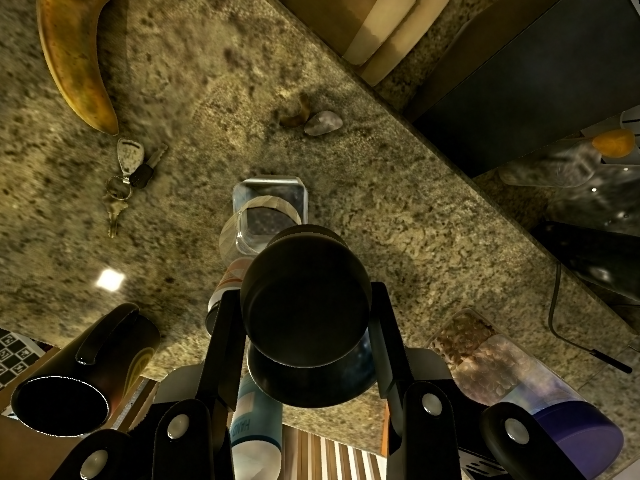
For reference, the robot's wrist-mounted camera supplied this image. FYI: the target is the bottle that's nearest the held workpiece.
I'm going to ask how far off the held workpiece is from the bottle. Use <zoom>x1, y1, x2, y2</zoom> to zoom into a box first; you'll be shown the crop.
<zoom>170, 130, 410, 370</zoom>
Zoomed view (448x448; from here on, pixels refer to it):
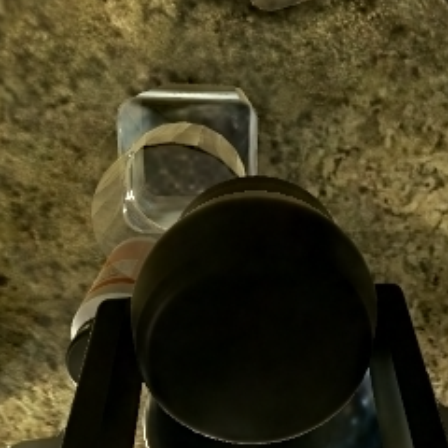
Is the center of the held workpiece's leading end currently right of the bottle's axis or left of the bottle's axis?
right
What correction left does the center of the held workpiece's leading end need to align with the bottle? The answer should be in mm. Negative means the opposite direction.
+23
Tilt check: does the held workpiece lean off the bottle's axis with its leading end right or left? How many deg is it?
right, 4°
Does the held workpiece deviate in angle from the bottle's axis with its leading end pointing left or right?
right
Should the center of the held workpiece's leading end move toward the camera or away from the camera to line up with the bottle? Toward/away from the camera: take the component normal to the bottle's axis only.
toward
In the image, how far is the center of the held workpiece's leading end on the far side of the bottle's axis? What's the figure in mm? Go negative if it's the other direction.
+8
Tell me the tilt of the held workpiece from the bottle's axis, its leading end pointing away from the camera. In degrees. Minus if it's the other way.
0
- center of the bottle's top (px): (173, 221)
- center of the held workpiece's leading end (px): (256, 258)
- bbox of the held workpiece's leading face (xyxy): [170, 175, 341, 331]
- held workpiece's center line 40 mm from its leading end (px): (255, 350)
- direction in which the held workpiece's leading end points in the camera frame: [-0.05, -0.32, 0.95]
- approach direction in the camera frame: [-0.12, -0.32, 0.94]
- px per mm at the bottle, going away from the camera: 3.4
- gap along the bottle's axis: 6 mm
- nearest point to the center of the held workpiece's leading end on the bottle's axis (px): (171, 229)
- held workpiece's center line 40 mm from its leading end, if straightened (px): (271, 348)
